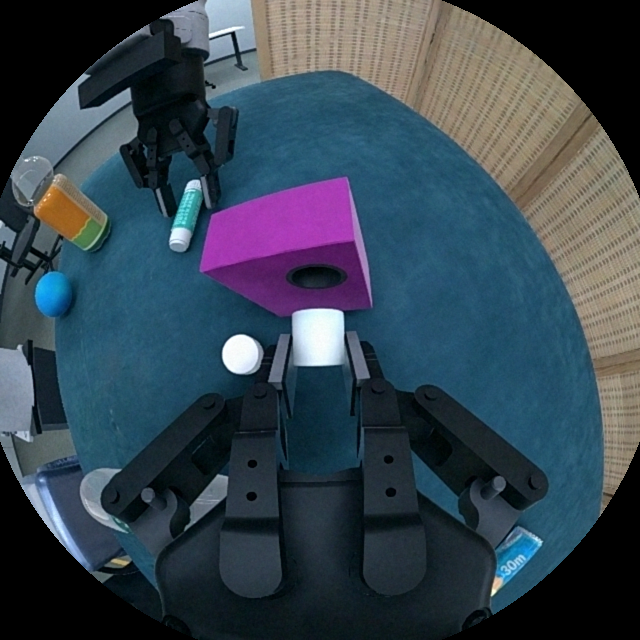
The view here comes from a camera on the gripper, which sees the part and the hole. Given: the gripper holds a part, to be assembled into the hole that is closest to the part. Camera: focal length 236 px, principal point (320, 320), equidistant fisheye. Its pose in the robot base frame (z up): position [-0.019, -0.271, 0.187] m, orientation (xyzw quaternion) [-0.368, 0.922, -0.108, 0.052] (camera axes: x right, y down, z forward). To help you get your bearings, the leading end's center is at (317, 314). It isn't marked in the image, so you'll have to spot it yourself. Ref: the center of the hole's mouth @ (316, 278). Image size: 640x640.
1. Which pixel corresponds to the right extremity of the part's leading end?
(343, 313)
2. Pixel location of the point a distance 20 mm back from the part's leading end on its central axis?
(318, 354)
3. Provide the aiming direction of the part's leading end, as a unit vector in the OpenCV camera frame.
[-0.03, -0.99, 0.17]
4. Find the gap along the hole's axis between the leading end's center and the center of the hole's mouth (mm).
18.7 mm
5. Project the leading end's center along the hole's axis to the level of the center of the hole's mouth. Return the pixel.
(317, 279)
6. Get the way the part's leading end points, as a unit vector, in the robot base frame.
[0.71, -0.70, 0.07]
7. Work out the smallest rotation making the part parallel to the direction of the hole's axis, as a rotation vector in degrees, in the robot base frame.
[3, 3, 0]
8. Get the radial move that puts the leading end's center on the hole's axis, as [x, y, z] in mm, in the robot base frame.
[0.2, 0.2, 1.6]
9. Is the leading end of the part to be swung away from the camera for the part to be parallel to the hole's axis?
Yes
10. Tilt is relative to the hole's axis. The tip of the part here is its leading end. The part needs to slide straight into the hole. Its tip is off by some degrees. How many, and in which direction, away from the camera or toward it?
4 degrees, toward the camera.
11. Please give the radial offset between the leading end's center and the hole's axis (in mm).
1.6 mm
